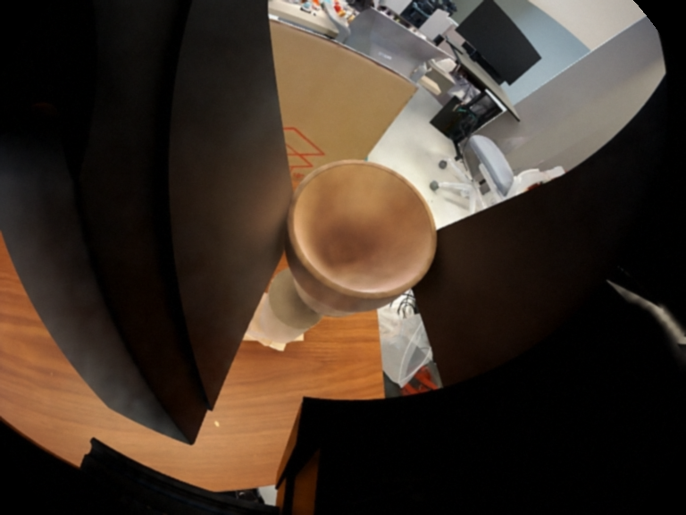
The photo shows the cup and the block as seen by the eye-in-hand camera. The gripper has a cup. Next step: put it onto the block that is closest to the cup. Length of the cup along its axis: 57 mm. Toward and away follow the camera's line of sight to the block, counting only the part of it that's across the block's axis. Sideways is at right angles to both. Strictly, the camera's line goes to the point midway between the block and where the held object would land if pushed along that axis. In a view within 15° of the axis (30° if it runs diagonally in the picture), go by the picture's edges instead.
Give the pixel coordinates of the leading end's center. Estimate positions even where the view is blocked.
(335, 275)
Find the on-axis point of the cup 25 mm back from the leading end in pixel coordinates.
(345, 258)
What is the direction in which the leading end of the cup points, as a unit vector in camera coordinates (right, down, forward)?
[-0.19, 0.33, 0.92]
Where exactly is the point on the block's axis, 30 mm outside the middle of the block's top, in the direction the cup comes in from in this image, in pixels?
(326, 283)
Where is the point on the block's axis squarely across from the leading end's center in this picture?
(308, 292)
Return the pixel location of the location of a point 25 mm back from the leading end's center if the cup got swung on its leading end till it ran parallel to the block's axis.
(364, 259)
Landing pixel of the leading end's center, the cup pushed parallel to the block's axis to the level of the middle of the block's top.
(325, 280)
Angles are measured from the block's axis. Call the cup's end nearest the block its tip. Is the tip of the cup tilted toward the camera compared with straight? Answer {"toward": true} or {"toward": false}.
{"toward": false}
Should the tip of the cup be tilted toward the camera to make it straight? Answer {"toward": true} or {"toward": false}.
{"toward": true}
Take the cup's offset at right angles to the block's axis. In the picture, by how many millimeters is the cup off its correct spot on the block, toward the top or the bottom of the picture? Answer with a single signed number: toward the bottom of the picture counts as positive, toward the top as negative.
-1.4 mm
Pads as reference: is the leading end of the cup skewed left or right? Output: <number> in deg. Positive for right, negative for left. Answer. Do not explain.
0
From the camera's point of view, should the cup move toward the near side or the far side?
Toward the near side.
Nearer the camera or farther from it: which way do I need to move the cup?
Nearer the camera.
